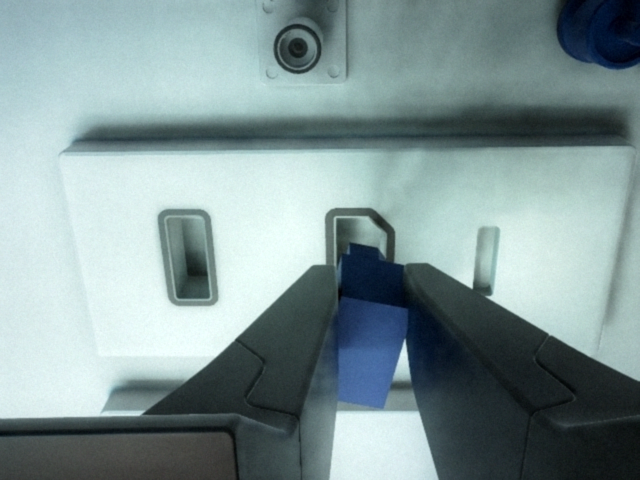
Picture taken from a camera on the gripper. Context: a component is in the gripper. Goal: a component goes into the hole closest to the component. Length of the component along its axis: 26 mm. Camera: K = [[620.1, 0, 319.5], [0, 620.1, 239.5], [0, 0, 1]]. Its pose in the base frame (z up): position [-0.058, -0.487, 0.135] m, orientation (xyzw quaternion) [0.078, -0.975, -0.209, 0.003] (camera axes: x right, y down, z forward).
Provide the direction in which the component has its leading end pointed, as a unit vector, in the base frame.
[-0.01, -0.02, -1.00]

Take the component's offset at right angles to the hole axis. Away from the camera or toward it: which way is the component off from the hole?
away

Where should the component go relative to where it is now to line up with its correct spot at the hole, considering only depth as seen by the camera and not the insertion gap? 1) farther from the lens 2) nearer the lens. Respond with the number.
2

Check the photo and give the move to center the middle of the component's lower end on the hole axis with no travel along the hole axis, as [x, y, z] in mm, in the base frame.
[0.3, -2.6, 0.0]

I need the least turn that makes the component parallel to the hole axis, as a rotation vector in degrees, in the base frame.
[1, 0, 0]

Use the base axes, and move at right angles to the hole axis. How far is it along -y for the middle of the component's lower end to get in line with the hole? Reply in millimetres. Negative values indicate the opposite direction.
+2.6

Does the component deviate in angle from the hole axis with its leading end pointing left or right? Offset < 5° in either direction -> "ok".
ok

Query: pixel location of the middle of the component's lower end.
(359, 280)

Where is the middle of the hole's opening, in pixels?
(359, 258)

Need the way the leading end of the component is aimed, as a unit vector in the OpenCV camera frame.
[0.04, -0.42, 0.91]

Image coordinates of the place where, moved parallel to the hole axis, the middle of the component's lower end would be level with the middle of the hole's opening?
(358, 269)
